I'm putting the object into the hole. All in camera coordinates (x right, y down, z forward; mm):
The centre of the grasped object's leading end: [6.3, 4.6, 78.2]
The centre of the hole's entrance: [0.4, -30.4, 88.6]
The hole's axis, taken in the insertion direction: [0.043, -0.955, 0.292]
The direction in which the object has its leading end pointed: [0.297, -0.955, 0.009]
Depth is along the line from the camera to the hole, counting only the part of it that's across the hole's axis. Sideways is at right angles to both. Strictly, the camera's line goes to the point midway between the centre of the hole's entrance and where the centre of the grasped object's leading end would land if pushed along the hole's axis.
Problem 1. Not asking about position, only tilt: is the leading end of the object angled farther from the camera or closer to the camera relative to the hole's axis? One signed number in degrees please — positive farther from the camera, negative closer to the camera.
-15.9
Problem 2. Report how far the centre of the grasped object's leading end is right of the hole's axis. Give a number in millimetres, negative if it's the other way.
7.5
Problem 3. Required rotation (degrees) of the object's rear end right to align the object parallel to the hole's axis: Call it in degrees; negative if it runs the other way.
15.3
